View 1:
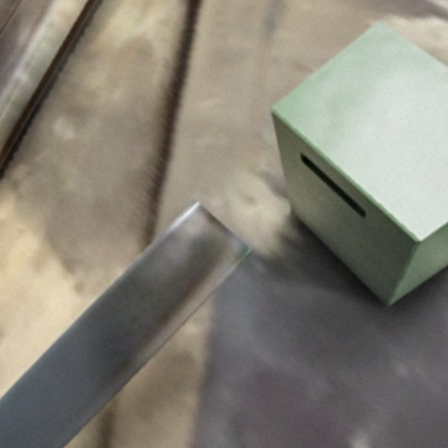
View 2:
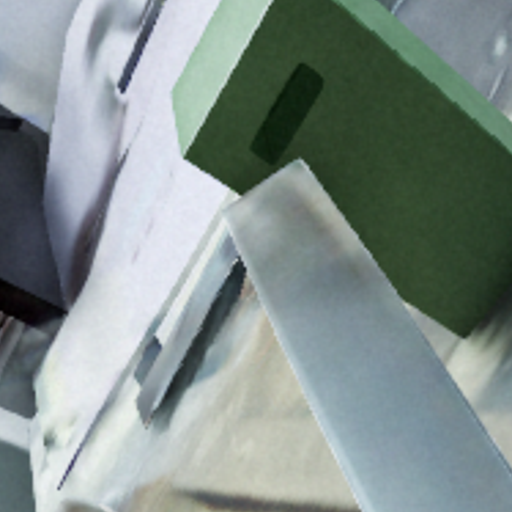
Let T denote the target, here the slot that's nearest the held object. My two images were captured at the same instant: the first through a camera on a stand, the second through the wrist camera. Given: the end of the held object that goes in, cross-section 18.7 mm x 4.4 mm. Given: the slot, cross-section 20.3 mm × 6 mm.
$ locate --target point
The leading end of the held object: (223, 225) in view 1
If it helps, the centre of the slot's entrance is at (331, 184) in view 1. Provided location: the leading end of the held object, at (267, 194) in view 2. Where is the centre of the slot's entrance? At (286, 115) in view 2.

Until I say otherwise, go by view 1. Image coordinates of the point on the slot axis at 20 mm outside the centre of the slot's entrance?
(260, 238)

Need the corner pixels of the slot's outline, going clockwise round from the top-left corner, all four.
(299, 150), (366, 211), (365, 220), (300, 160)

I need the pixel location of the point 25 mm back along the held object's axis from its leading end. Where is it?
(150, 300)

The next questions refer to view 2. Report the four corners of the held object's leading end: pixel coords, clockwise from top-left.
(218, 211), (300, 155), (314, 178), (234, 232)

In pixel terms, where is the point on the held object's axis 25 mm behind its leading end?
(302, 256)

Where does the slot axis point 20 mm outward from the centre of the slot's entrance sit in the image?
(301, 164)

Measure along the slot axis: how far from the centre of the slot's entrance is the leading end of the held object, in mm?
24.5 mm

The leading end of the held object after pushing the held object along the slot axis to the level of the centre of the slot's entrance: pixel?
(251, 132)

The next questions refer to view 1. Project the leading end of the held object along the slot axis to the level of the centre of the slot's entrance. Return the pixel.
(309, 158)

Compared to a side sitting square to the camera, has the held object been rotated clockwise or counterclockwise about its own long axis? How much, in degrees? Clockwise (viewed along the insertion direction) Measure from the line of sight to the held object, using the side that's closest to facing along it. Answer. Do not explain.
6° clockwise

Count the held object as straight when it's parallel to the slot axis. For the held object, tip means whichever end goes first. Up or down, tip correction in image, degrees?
Down 8°

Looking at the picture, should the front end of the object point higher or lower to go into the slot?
lower

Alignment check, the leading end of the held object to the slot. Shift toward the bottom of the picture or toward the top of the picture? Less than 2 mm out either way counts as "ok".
down

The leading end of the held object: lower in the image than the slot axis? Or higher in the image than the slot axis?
higher

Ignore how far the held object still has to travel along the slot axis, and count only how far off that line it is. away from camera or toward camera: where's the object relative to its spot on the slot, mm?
toward camera, 1.5 mm

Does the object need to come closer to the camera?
No.

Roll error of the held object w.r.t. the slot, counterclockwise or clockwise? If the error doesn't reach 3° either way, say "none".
clockwise

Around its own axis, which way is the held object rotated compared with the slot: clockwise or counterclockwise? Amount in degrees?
25° clockwise

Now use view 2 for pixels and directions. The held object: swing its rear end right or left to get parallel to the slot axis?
left

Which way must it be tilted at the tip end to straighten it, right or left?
right

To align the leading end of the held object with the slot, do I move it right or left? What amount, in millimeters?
7.4 mm right

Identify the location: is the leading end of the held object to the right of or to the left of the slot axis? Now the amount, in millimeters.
7.4 mm left

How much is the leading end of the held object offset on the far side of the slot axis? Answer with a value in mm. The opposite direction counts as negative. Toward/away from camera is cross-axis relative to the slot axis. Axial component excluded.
2.1
